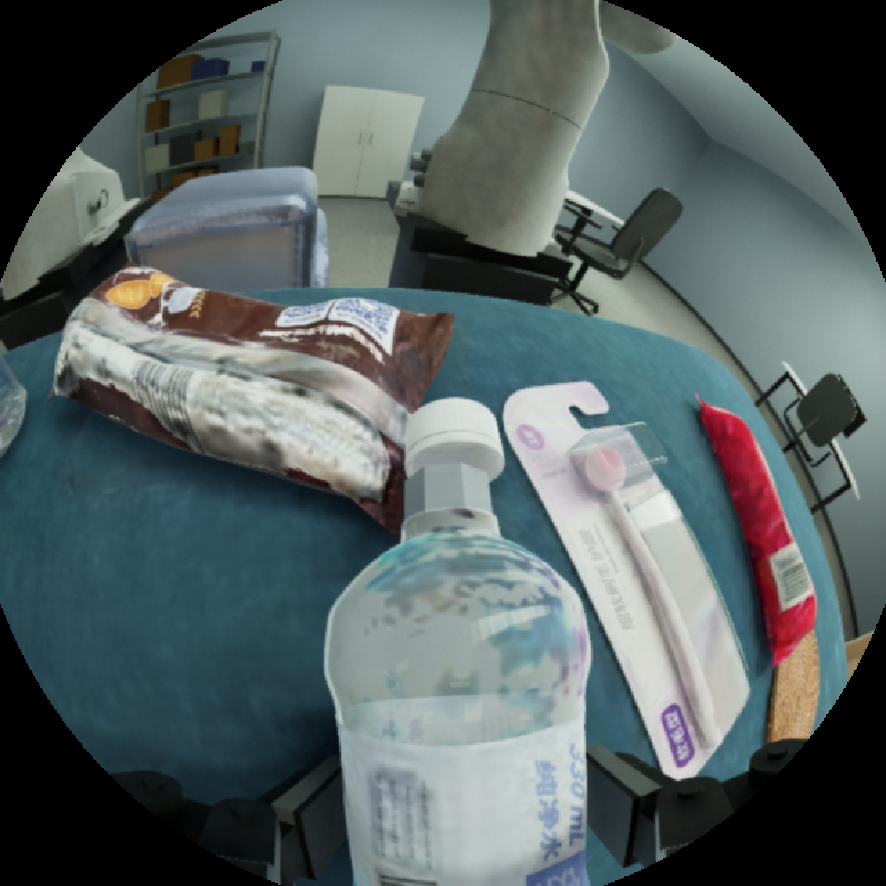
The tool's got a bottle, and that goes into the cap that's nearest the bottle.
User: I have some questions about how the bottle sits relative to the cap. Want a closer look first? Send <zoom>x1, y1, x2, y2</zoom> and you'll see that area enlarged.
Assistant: <zoom>270, 380, 710, 820</zoom>
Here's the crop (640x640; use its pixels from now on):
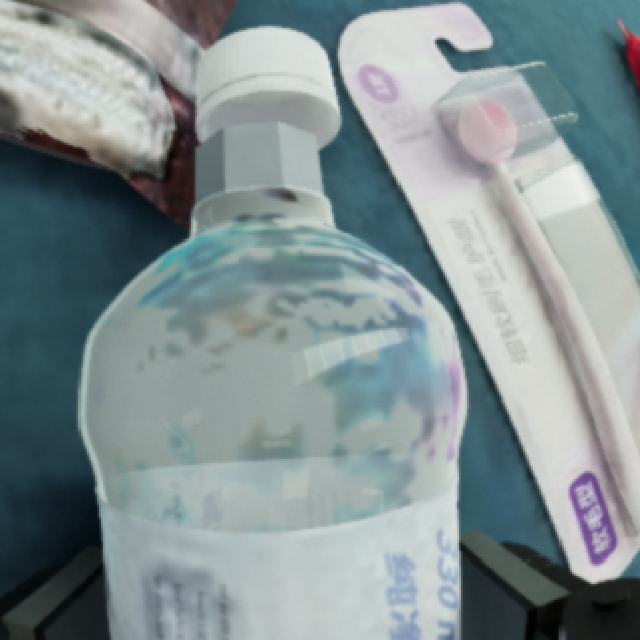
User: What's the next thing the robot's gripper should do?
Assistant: Move the bottle 2.6 mm right and 1.7 mm away from the camera. Then guide it straight in.
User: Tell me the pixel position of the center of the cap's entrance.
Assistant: (269, 131)
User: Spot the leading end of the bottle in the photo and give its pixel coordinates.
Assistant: (258, 153)
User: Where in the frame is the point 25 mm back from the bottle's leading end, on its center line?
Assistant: (265, 277)
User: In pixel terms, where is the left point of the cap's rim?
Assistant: (203, 137)
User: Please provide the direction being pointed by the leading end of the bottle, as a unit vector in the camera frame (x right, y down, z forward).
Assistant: [-0.05, -0.81, 0.59]
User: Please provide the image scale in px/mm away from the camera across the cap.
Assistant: 2.4
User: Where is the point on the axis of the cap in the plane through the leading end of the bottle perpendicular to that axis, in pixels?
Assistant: (271, 156)
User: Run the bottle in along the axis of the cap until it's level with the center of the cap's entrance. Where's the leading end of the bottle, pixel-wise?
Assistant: (256, 128)
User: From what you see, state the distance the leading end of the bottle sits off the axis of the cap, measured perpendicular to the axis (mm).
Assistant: 3.1 mm
